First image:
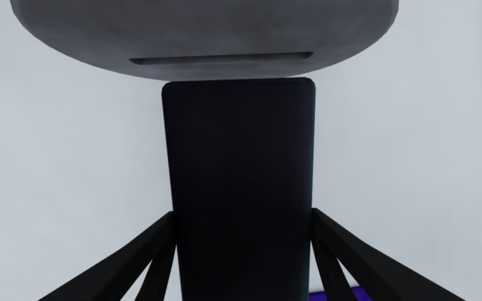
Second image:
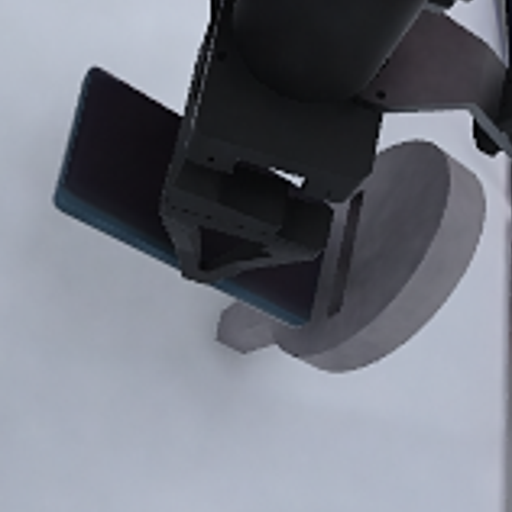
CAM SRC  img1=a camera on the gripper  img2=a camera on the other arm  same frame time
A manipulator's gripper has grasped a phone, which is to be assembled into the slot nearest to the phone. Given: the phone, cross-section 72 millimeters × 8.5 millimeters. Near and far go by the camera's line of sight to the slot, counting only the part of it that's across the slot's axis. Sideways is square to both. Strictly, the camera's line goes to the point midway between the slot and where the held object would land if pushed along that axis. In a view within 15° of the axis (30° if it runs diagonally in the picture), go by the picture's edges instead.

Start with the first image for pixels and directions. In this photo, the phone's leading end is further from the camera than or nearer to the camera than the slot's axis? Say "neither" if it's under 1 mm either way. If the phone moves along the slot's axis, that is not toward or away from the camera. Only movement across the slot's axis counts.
further
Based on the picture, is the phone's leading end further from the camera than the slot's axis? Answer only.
yes
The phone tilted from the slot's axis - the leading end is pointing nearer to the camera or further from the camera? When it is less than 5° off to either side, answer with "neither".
neither
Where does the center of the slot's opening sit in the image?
[221, 58]
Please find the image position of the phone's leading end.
[238, 79]
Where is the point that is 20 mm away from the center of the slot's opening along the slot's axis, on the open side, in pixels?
[223, 108]
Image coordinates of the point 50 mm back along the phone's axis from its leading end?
[241, 181]
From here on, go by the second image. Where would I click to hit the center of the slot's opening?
[345, 253]
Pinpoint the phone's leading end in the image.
[317, 269]
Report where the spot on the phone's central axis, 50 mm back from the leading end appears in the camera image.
[245, 229]
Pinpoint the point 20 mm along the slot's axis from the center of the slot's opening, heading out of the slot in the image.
[318, 237]
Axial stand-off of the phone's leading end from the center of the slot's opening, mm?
6 mm
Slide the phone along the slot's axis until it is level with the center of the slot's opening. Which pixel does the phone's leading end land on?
[326, 273]
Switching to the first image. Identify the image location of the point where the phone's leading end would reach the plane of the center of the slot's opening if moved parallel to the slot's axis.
[237, 65]
